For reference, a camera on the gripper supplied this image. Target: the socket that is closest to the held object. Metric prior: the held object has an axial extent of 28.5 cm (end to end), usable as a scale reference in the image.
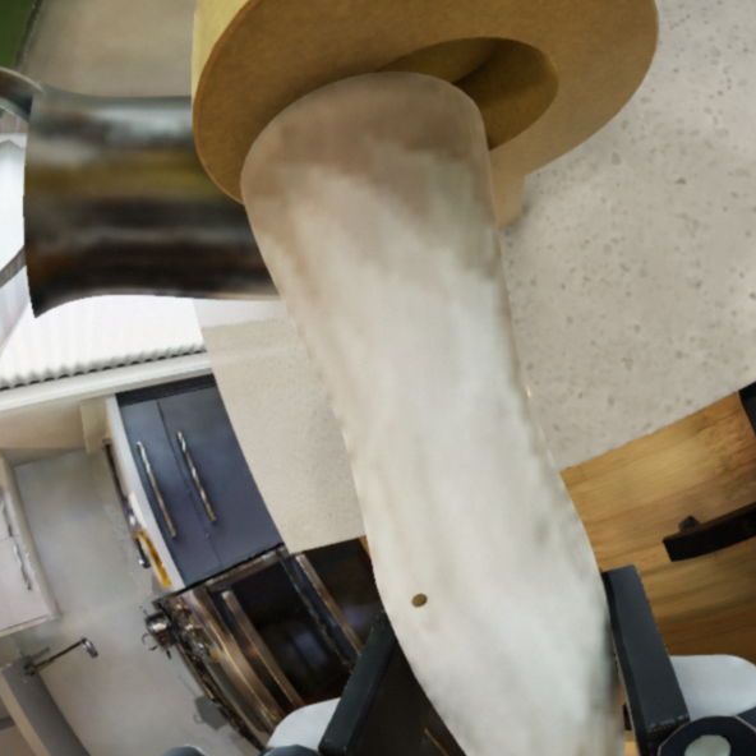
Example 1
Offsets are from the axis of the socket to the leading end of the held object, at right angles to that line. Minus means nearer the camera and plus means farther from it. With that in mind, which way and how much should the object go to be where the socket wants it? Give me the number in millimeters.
+6 mm

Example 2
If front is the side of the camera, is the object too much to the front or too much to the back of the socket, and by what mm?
Too much to the front, 6 mm.

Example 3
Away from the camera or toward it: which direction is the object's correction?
Away from the camera.

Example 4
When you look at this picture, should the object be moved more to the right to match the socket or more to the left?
right

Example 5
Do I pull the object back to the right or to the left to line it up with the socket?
right

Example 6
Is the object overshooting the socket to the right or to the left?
left

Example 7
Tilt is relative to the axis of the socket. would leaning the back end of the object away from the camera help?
no

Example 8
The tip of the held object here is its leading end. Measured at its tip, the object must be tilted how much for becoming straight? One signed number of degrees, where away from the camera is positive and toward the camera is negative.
+2°
